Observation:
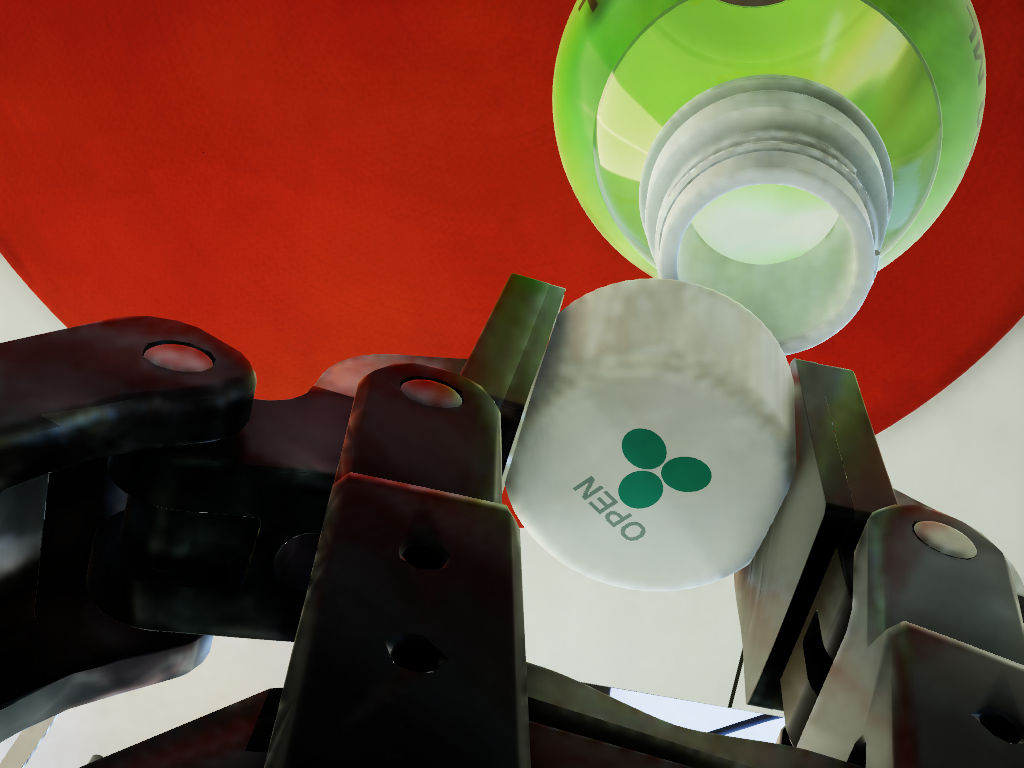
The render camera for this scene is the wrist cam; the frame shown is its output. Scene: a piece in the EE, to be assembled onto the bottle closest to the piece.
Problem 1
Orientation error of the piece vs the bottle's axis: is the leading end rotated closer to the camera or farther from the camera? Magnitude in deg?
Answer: 0°

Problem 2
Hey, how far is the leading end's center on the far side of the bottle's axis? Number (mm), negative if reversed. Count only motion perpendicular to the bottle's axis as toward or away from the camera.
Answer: +8.8

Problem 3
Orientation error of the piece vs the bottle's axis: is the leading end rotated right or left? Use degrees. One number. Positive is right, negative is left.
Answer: 0

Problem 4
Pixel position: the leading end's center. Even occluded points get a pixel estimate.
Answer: x=657, y=392

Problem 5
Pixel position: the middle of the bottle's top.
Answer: x=765, y=267

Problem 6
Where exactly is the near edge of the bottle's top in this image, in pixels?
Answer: x=773, y=166

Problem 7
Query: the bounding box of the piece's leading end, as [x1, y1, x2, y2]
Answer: [525, 273, 794, 499]

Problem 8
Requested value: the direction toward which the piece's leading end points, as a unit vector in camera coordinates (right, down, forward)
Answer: [0.17, -0.53, 0.83]

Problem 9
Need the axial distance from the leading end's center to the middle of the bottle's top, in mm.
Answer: 14.9 mm

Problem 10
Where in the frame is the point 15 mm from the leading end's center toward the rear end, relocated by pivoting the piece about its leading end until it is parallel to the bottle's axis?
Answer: x=648, y=470

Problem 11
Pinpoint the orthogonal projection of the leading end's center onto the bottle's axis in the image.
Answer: x=766, y=329

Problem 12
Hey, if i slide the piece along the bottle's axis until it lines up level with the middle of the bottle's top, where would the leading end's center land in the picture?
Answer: x=665, y=328
